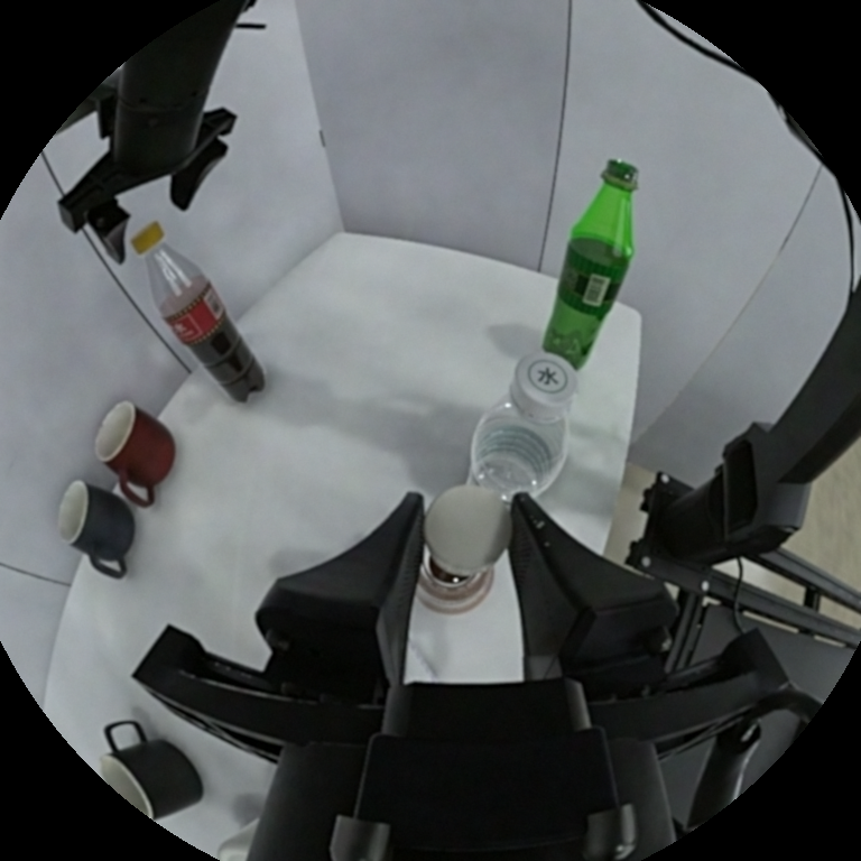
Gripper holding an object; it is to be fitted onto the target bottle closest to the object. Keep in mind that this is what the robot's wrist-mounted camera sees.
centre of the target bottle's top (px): (452, 557)
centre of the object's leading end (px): (466, 535)
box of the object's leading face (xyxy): [425, 497, 506, 575]
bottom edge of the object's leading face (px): (467, 575)
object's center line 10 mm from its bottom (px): (467, 528)
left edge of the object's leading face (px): (425, 536)
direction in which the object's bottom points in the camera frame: [0.06, 0.53, 0.84]
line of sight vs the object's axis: 14.2 deg

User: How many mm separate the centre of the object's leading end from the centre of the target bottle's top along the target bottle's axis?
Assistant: Unclear when looking along the axis: about 0 to 9 mm. A look from the side would settle it.
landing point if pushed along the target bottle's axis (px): (466, 536)
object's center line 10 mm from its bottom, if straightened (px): (467, 530)
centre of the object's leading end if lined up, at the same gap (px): (452, 557)

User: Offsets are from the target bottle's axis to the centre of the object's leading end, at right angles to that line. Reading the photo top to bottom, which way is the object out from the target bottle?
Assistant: Toward the top

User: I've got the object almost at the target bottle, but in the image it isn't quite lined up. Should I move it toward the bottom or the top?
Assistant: bottom

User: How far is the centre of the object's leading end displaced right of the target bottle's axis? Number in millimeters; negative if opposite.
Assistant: +6

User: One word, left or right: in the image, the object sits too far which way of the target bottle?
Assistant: right

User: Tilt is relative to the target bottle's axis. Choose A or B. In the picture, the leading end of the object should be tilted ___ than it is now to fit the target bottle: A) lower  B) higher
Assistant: B

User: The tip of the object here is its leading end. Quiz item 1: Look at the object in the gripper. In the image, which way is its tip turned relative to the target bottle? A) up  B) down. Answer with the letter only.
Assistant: B
